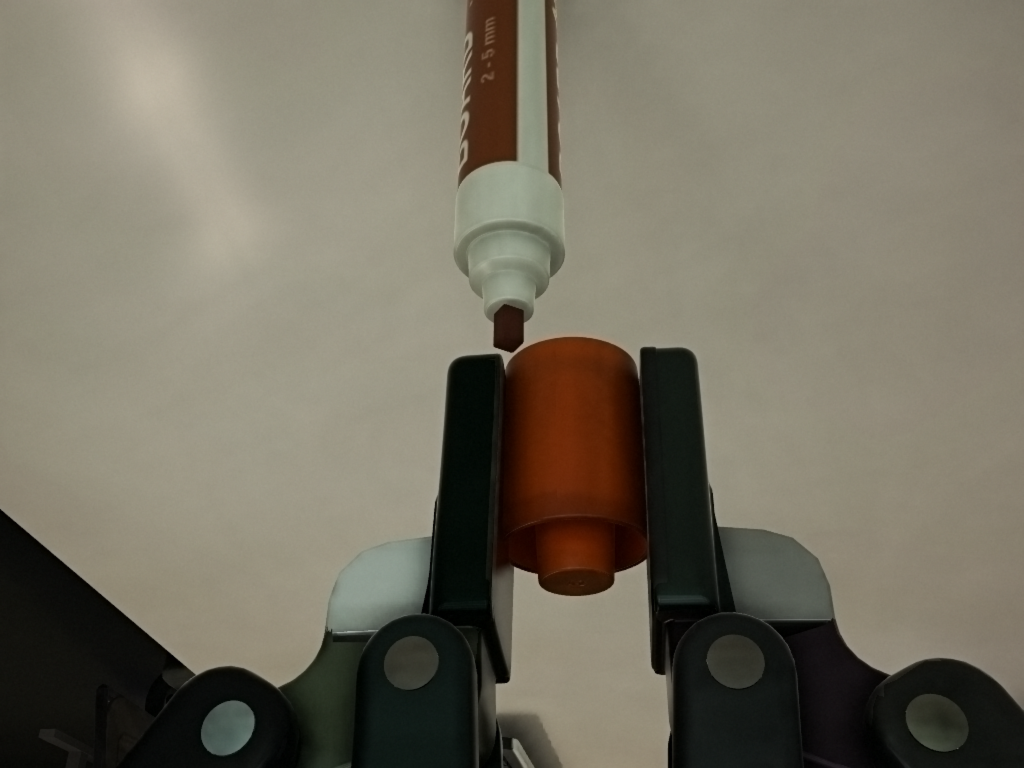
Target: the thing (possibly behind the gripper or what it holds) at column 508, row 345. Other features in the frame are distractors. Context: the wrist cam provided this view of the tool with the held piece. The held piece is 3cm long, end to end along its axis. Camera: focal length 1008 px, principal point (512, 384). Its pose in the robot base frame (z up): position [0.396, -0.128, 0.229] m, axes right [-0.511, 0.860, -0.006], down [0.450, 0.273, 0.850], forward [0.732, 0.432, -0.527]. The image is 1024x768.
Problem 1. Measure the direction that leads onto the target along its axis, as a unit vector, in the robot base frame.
[0.00, 0.00, -1.00]
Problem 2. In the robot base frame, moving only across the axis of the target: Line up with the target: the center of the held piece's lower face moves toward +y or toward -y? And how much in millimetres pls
-y, 3 mm
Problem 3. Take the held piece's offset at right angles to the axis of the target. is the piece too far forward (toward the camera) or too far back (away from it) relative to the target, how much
too far forward, 9 mm
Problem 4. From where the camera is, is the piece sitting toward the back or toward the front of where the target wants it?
front
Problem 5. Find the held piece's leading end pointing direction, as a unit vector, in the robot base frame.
[0.00, 0.00, -1.00]
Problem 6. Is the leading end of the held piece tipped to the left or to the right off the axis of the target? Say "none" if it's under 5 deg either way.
none
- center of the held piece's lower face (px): (570, 372)
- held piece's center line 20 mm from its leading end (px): (574, 506)
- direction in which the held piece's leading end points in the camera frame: [0.01, -0.85, 0.53]
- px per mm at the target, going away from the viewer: 3.7
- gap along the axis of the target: 11 mm
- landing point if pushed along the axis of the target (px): (568, 308)
